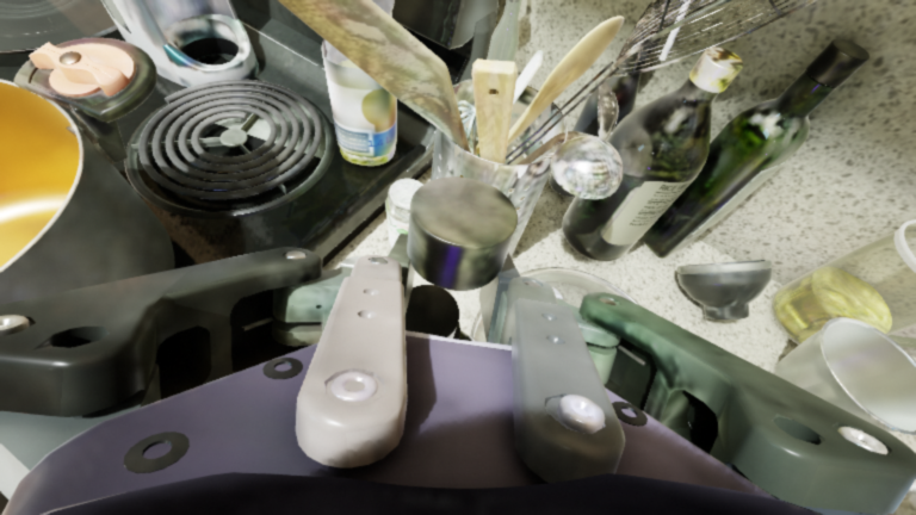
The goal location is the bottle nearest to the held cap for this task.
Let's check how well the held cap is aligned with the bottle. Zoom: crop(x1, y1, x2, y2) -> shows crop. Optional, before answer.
crop(350, 180, 560, 390)
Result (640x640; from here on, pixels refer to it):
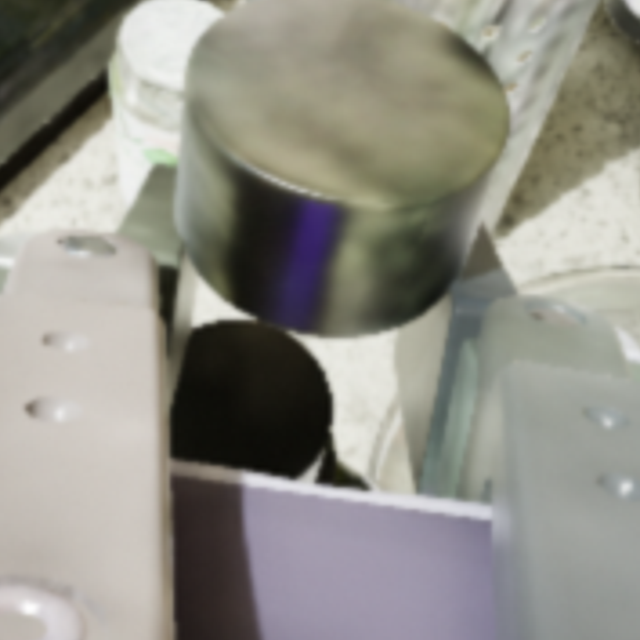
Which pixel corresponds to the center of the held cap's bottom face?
(321, 228)
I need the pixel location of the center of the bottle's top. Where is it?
(238, 402)
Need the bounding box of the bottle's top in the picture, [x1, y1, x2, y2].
[141, 317, 333, 495]
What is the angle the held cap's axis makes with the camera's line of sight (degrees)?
44.5
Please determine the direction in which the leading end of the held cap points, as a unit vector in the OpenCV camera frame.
[-0.15, 0.68, 0.72]
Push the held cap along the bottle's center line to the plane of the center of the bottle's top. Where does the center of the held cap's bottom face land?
(286, 379)
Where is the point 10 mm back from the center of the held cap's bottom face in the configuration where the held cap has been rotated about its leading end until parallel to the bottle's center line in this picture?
(333, 173)
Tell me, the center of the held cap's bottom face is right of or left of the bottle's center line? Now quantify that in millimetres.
5.4 mm right
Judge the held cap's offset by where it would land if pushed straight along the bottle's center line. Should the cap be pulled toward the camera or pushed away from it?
pulled
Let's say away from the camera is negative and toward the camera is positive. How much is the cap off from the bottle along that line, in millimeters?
-4.4 mm
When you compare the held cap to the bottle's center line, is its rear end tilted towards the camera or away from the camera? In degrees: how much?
11.7° away
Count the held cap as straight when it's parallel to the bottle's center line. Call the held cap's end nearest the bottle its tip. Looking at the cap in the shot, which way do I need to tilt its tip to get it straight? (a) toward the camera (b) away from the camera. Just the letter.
b
